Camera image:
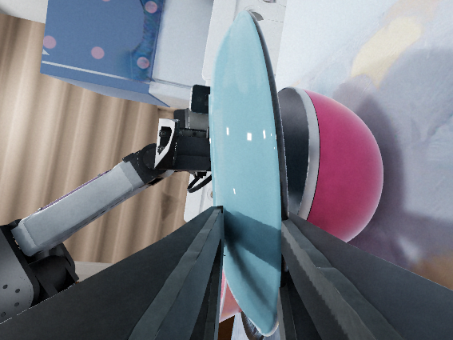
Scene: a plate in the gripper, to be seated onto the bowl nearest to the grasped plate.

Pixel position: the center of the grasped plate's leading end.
[242, 163]
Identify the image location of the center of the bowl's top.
[267, 165]
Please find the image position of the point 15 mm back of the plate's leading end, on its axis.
[221, 164]
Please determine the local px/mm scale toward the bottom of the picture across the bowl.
1.3
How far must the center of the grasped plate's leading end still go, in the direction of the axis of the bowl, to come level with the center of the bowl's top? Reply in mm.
22.3 mm
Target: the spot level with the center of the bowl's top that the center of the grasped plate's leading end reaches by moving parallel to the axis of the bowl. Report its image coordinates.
[271, 167]
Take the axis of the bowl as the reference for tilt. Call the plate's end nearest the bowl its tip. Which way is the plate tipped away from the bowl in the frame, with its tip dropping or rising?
rising
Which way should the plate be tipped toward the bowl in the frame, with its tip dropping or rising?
dropping
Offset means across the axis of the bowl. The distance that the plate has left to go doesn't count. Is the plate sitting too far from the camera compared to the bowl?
No
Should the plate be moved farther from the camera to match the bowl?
Yes
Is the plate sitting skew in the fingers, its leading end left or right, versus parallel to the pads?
right
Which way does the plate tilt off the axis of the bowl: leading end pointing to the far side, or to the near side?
near side
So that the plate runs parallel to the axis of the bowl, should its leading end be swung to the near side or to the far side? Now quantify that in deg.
3° to the far side
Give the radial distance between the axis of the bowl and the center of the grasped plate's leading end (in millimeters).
9.2
